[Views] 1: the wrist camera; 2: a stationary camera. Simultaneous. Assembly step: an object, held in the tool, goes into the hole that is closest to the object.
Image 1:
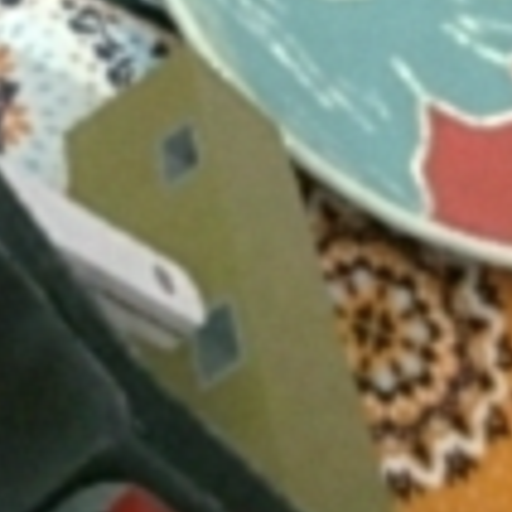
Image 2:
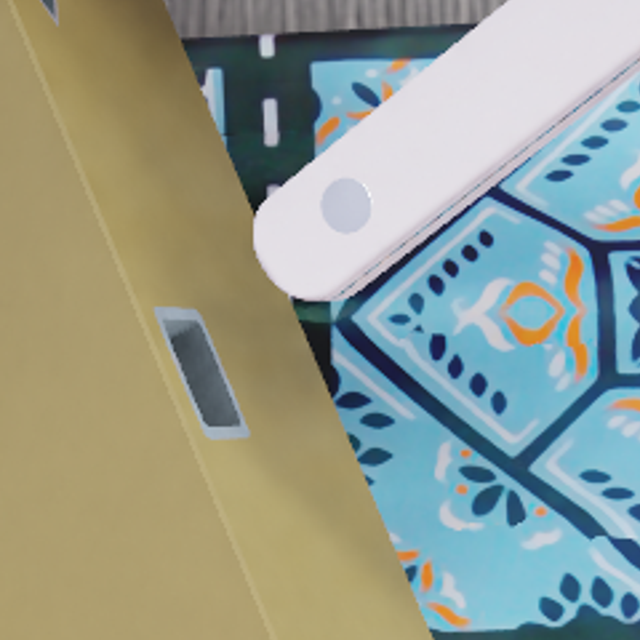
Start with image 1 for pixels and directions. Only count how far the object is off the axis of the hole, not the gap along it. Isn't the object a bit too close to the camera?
Yes
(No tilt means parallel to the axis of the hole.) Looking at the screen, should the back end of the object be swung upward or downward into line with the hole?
upward
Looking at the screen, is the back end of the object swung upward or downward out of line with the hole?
downward
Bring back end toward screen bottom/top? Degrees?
Toward screen top, 5°
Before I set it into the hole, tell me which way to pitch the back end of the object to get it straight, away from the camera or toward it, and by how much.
Away from the camera by 8°
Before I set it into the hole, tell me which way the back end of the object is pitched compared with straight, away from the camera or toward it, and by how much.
Toward the camera by 8°
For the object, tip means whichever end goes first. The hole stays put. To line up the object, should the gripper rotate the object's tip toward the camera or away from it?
Rotate the tip 8° toward the camera.
